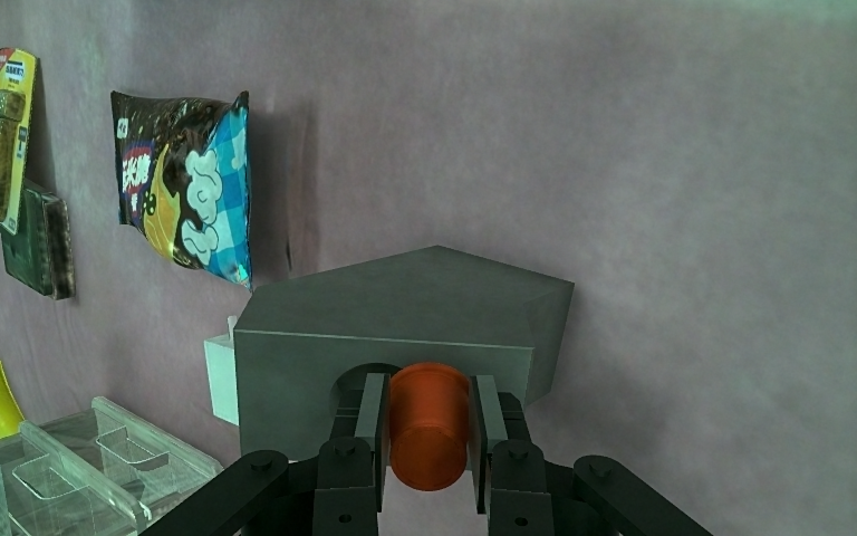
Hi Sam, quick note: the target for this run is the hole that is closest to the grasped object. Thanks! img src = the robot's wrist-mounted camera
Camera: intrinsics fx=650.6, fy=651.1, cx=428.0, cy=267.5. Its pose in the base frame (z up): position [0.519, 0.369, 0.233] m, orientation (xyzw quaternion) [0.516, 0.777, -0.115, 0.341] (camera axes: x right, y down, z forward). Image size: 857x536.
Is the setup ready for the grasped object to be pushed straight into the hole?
No. Swing the grasped object's tail end 5.9° farther from the camera, pivoting on its leading end. Shift the grasped object 16.4 mm left and 6.2 mm farther from the camera. Then guide it straight in.

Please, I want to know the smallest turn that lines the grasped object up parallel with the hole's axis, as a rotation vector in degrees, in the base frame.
[-2, 4, -4]

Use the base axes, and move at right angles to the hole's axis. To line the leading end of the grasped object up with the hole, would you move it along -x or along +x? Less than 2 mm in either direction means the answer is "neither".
+x

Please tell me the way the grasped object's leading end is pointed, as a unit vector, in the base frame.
[0.11, -0.64, -0.76]
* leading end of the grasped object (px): [429, 405]
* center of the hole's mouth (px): [378, 405]
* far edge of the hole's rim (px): [376, 445]
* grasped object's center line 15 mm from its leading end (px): [428, 431]
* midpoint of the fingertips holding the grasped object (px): [429, 414]
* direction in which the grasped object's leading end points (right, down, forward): [0.01, -0.31, 0.95]
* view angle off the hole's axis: 36.3°
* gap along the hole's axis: 7.0 mm
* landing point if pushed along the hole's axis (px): [429, 392]
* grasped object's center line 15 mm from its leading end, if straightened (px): [429, 436]
